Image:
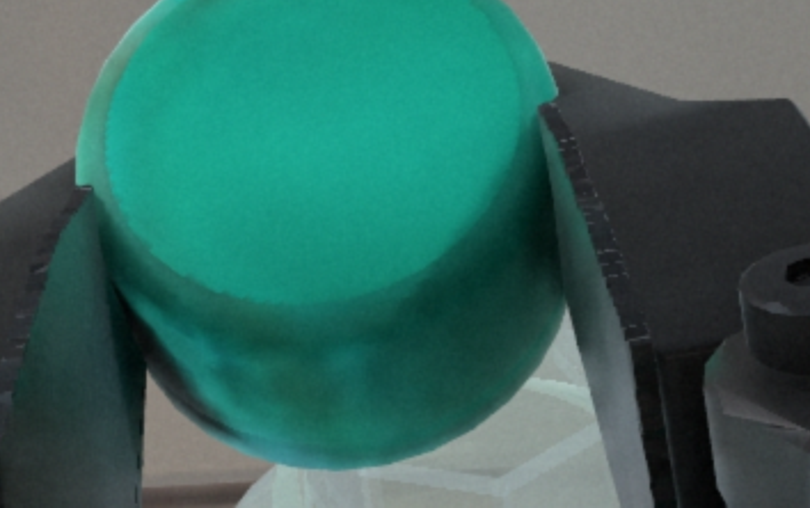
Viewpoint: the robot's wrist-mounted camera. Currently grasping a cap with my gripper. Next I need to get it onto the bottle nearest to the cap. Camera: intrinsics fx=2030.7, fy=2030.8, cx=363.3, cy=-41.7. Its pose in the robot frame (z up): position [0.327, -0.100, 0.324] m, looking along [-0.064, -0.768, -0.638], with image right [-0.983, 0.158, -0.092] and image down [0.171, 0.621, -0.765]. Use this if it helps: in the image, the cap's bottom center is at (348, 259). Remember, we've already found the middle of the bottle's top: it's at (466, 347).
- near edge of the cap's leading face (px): (372, 470)
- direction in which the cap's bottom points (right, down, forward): [0.12, 0.61, 0.78]
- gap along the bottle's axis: 10.0 mm
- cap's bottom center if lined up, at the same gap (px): (457, 253)
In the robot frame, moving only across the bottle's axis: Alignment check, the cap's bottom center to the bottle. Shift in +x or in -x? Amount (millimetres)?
-x, 7.4 mm
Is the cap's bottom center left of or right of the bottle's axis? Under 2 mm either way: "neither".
left
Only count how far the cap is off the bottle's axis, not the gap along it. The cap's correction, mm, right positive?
7.4 mm
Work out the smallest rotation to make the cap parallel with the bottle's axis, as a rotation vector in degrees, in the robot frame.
[12, -4, 0]
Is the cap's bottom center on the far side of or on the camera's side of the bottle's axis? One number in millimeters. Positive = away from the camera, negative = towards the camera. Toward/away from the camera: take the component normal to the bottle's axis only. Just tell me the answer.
+0.6
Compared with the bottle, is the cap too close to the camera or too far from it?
Too far
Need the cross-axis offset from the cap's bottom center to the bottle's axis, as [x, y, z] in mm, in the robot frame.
[-7.4, 1.2, 0.0]
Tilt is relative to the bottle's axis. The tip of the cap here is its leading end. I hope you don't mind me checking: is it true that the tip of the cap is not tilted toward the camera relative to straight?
Yes
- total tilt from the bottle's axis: 13°
